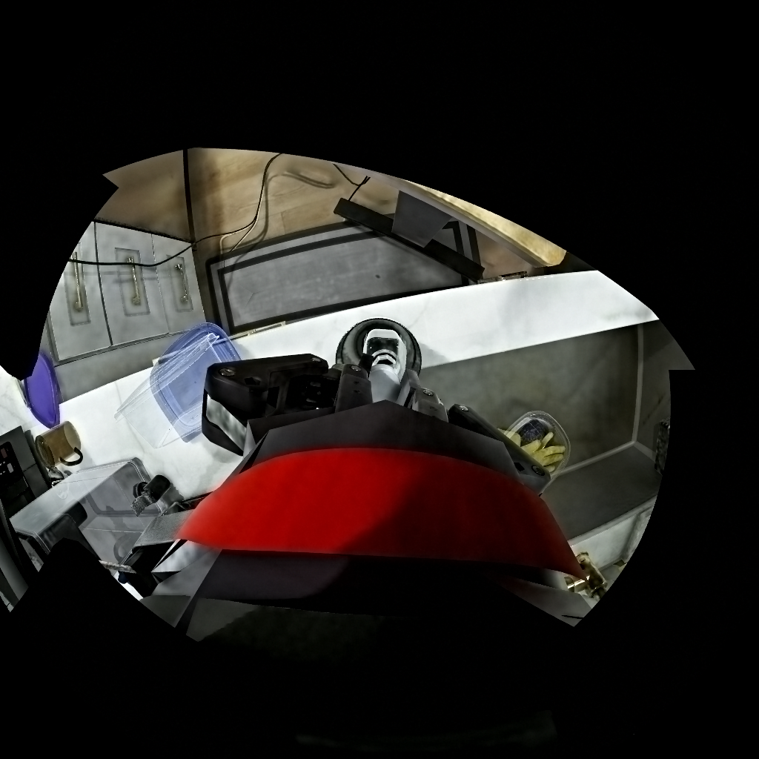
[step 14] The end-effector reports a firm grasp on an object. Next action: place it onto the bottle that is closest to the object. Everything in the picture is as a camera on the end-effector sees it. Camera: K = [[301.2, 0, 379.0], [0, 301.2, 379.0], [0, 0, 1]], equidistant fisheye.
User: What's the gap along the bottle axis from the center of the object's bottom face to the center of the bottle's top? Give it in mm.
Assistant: Can't tell exactly from nearly end-on: probably 10 to 33 mm. A look from the side would help.
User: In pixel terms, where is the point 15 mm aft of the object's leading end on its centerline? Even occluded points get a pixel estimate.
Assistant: [381, 387]
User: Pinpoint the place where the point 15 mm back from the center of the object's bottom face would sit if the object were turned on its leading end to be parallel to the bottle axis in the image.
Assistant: [381, 388]
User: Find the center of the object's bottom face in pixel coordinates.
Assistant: [381, 381]
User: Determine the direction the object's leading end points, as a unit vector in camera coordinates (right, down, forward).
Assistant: [-0.01, -0.21, 0.98]
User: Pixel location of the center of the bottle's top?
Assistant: [384, 369]
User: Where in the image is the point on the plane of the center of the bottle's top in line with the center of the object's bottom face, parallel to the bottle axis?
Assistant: [380, 372]
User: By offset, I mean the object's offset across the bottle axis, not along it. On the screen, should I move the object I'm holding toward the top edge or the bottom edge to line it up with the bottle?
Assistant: top
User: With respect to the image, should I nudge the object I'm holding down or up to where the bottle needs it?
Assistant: up
